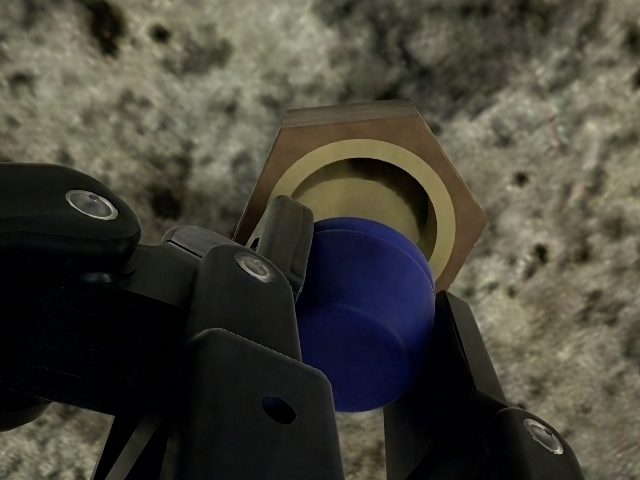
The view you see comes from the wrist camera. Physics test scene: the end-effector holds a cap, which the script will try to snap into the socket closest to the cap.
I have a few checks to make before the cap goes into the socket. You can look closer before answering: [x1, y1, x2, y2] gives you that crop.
[210, 70, 580, 440]
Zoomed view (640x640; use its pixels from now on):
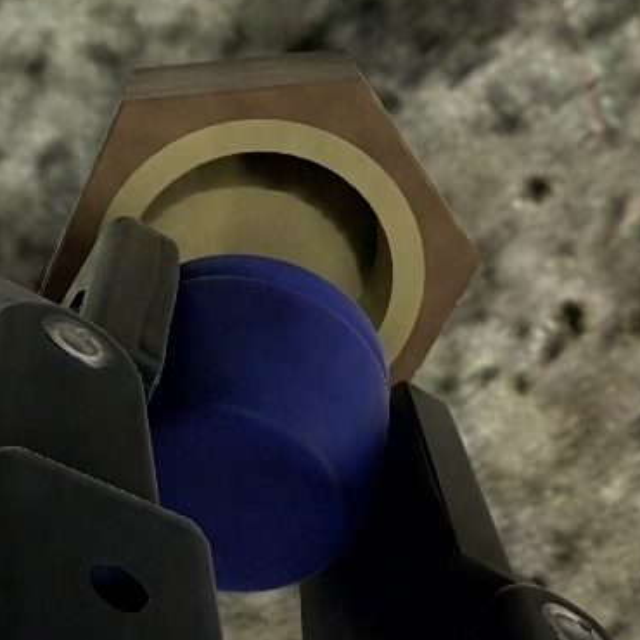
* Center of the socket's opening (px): (257, 282)
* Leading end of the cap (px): (253, 358)
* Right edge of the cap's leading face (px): (388, 367)
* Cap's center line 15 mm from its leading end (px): (227, 452)
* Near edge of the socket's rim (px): (247, 151)
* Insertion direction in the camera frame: [0.02, -0.39, 0.92]
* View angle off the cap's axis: 41°
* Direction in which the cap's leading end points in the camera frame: [0.22, -0.59, 0.78]
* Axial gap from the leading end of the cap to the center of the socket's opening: 13 mm
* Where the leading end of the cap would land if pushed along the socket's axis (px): (249, 312)

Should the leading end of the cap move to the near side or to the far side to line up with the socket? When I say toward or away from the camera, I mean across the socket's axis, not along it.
Near side

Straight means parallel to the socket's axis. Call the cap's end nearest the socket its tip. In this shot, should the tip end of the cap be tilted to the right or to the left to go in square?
It should be tilted to the left.

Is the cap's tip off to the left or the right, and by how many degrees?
The right, 13°

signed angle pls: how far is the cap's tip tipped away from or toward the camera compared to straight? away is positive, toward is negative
-13°

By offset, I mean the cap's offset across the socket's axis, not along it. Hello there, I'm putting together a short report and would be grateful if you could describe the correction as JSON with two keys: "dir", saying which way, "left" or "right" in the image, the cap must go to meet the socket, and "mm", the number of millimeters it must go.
{"dir": "right", "mm": 1}
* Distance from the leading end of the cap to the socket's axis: 4 mm
